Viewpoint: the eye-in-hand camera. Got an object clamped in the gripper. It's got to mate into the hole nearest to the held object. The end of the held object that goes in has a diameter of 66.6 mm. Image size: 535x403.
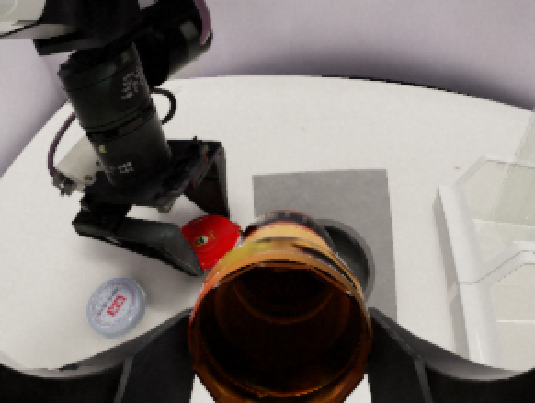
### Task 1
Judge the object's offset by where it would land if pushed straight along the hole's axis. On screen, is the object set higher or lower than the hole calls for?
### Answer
higher
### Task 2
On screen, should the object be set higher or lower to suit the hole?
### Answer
lower
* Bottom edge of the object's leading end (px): [285, 300]
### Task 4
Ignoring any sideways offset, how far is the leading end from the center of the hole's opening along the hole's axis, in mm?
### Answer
Can't tell exactly when looking along the axis: probably 8 to 36 mm. A look from the side would settle it.
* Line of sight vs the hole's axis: 5°
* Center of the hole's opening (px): [322, 272]
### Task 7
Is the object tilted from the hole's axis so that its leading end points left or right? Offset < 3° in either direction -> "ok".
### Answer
ok
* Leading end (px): [285, 257]
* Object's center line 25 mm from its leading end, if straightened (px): [284, 255]
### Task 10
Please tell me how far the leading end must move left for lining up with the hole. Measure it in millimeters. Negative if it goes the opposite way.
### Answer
-27.0
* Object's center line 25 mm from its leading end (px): [284, 266]
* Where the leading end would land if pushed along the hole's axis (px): [285, 258]
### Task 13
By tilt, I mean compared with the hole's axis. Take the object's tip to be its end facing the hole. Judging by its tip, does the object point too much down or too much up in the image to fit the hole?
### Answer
up
